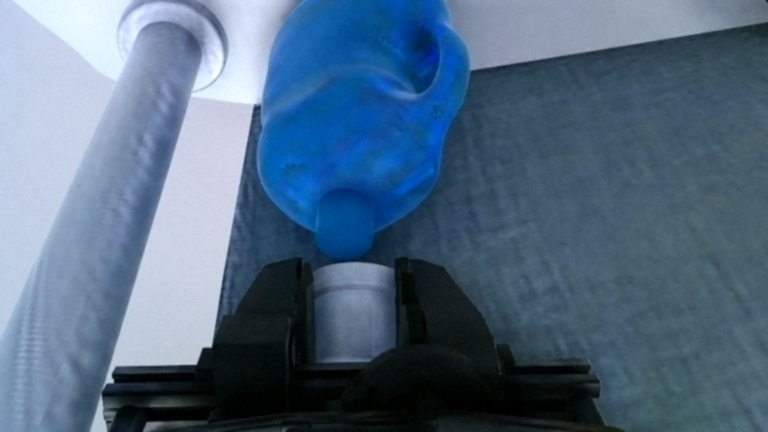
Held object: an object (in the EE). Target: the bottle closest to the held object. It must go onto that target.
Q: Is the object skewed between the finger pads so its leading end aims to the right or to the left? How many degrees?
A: Right, 1 deg

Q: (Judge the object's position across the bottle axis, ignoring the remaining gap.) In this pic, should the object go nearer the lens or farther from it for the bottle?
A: Nearer

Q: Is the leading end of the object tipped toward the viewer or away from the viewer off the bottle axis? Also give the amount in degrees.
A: Toward, 21 deg

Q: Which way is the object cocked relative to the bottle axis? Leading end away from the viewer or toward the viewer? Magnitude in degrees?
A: Toward, 21 deg
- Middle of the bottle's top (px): (344, 239)
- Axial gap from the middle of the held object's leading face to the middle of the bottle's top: 7.7 mm
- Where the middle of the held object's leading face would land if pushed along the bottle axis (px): (356, 258)
